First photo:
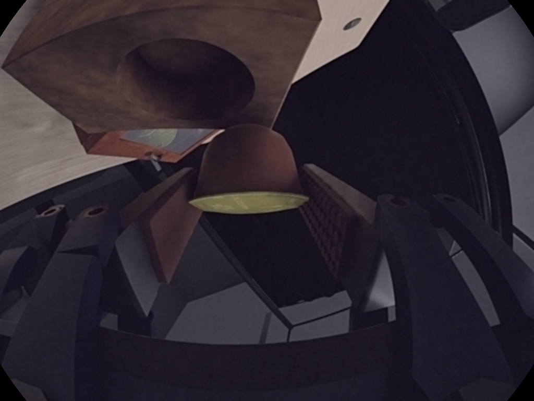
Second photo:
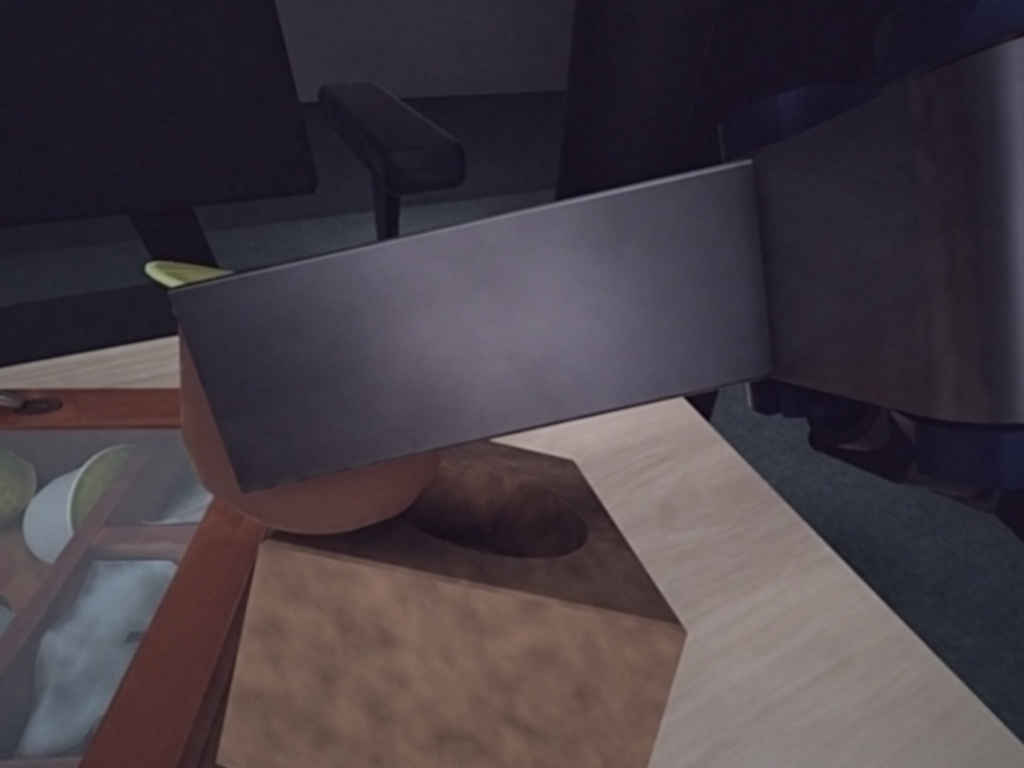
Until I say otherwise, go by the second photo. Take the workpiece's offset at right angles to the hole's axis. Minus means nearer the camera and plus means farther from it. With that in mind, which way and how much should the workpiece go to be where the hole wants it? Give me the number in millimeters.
+21 mm
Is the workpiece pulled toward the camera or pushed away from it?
pulled
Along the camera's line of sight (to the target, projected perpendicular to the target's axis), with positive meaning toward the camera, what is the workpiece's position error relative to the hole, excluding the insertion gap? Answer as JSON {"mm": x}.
{"mm": 21}
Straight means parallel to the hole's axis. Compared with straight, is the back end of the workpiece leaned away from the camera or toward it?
Toward the camera
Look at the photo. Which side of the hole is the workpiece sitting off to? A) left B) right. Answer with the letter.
A
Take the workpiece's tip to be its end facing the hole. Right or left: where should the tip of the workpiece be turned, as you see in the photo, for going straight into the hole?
right
